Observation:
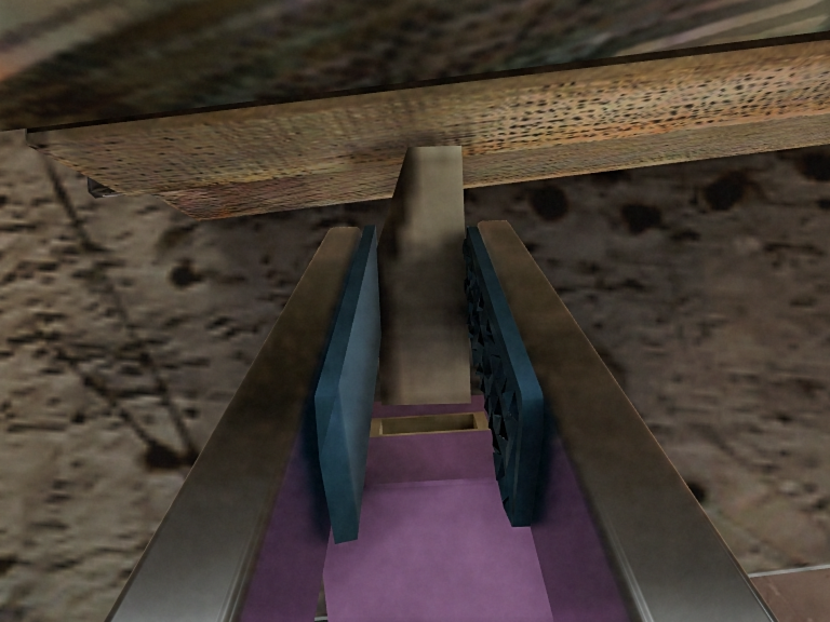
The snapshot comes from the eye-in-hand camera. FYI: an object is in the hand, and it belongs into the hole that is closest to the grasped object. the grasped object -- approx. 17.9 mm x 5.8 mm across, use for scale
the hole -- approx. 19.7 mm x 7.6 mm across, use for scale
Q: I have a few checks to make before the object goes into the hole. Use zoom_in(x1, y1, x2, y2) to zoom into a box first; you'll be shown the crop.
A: zoom_in(240, 110, 700, 570)
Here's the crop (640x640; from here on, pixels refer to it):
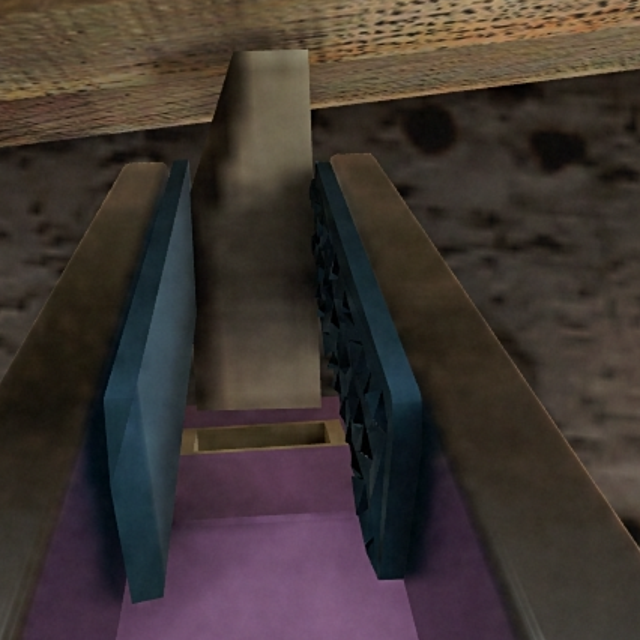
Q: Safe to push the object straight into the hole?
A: No. Shift the object 0.7 mm to the near side. Then slide it straight in.
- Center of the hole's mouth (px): (261, 436)
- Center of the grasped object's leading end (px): (258, 402)
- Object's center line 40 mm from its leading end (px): (247, 125)
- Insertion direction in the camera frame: [0.07, 0.98, 0.17]
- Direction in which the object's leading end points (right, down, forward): [0.04, 0.98, 0.18]
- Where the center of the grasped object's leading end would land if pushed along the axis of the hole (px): (260, 434)
